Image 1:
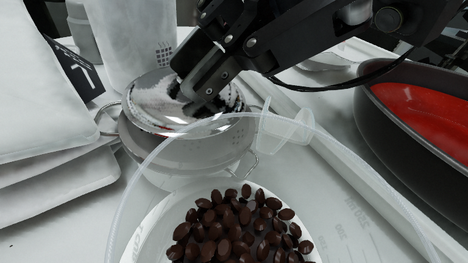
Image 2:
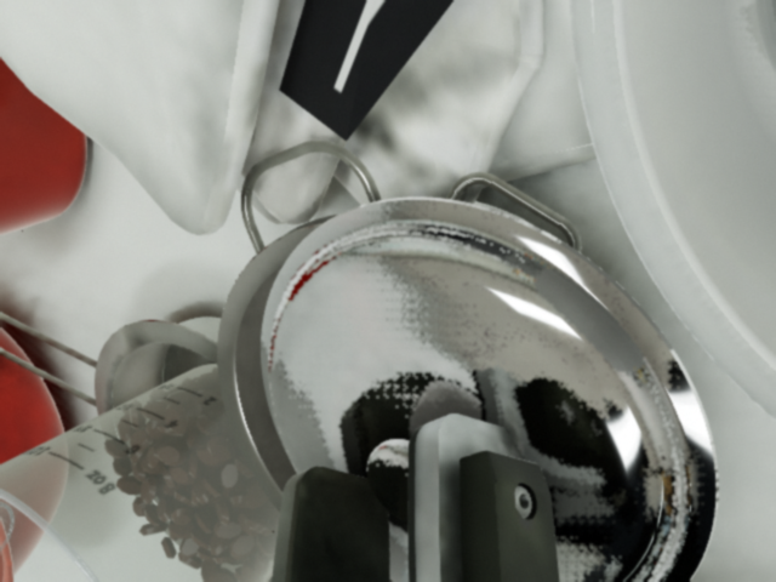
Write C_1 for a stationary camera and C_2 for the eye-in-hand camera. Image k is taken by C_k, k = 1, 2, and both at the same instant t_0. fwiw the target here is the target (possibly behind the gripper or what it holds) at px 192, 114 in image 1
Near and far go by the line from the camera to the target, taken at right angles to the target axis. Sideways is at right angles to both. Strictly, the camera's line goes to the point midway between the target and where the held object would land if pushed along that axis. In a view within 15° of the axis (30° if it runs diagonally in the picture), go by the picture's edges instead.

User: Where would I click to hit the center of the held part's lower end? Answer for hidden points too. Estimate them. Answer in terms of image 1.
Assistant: (188, 96)
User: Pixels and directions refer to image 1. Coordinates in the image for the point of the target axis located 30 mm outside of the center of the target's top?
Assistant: (192, 78)
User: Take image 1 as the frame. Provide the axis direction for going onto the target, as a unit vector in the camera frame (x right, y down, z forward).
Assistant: [-0.16, 0.72, 0.68]
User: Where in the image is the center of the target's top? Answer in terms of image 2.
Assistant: (386, 440)
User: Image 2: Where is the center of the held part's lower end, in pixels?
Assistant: (450, 434)
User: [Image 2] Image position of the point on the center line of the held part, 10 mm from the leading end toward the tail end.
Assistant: (426, 462)
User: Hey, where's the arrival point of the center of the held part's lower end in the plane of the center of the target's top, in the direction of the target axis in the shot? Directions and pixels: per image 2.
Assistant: (458, 425)
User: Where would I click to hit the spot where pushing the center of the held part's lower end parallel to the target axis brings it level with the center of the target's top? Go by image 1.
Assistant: (188, 99)
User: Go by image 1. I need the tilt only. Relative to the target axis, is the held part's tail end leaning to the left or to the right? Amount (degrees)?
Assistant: 0 degrees
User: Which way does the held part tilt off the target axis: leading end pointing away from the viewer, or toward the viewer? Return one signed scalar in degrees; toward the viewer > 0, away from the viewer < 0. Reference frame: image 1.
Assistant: -1
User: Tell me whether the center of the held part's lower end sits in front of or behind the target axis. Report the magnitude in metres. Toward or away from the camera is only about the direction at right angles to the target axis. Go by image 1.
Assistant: 0.0196 m behind
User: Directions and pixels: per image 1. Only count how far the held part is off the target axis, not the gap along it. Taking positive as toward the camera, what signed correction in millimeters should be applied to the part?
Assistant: +19.6 mm
